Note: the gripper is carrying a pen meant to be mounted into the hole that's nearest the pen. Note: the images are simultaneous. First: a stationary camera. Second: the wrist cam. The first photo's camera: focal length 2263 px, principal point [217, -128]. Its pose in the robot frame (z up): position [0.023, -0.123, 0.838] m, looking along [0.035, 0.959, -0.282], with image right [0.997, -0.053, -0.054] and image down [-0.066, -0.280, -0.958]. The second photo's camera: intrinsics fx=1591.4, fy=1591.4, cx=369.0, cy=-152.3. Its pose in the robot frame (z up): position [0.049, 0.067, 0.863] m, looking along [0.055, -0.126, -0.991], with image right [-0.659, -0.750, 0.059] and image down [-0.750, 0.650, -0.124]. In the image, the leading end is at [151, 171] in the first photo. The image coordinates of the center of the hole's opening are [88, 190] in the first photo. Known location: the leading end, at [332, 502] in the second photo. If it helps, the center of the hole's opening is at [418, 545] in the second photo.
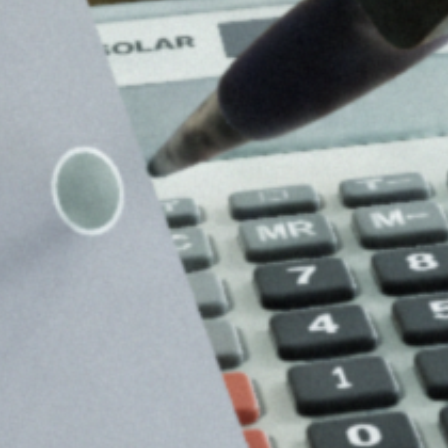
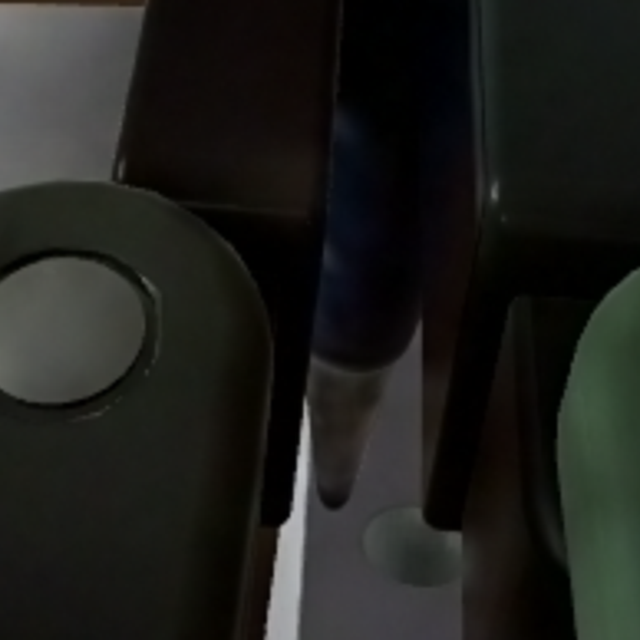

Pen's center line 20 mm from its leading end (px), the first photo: [265, 92]
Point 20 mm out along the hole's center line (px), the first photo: [217, 155]
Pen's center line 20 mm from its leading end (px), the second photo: [359, 297]
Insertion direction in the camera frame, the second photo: [-0.11, 0.95, 0.30]
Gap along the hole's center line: 3 mm
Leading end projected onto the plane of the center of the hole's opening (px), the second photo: [329, 532]
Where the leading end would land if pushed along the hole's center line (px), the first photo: [136, 175]
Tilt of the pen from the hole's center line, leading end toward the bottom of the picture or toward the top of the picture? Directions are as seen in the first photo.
Down
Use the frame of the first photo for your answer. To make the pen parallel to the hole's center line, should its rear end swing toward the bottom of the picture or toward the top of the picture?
Down
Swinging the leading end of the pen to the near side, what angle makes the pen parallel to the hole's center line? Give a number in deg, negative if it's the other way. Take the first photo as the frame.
1
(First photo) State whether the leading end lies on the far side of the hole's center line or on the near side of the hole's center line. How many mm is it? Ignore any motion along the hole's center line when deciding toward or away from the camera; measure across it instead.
Far side, 6 mm
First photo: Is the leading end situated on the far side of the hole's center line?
Yes
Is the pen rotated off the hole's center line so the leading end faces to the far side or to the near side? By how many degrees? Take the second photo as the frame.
Far side, 12°
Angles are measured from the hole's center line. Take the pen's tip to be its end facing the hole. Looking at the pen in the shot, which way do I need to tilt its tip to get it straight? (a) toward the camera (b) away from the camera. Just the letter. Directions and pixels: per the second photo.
a
